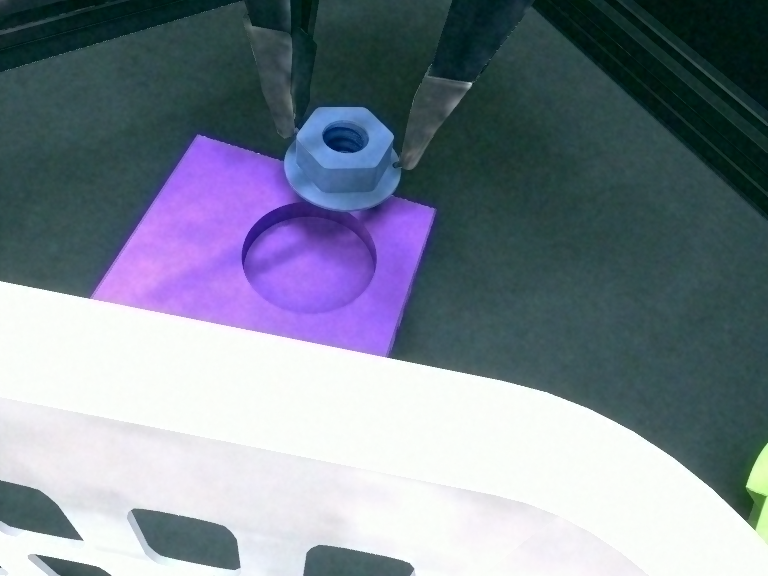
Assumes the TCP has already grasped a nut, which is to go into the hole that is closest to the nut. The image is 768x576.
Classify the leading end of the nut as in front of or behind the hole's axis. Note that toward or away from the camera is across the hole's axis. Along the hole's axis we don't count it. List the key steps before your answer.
Leading end at [343, 168], hole at [310, 254]
Gap along the axis ≈ 12.4 mm
Pushed straight in, it lands at [340, 195]
Its miss has a component of 61.0 px away from the viewer
Scale that way ≈ 2.71 px/mm
Offset = 61.0 / 2.71 = 22.5 mm
So: behind

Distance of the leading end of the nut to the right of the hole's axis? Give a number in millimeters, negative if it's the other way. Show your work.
Leading end at [343, 168], hole at [310, 254]
Gap along the axis ≈ 12.4 mm
Pushed straight in, it lands at [340, 195]
Its miss has a component of 27.1 px to the right
Scale that way ≈ 3.37 px/mm
Offset = 27.1 / 3.37 = 8.0 mm
So: 8.0

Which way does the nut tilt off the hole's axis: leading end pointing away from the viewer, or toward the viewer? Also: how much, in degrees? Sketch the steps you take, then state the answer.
If it were straight, the nut would be seen about 42° from end-on
It's seen about 45° from end-on
Its tail end leans 45 - 42 = 3° away from the viewer, so its leading end points toward the viewer
So: 3° toward
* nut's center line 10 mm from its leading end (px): [345, 142]
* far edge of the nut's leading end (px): [344, 128]
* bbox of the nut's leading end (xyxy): [284, 128, 400, 212]
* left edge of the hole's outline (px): [241, 250]
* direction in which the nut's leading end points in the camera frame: [-0.12, 0.56, 0.82]
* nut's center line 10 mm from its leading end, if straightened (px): [345, 144]
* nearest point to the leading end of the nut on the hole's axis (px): [310, 229]
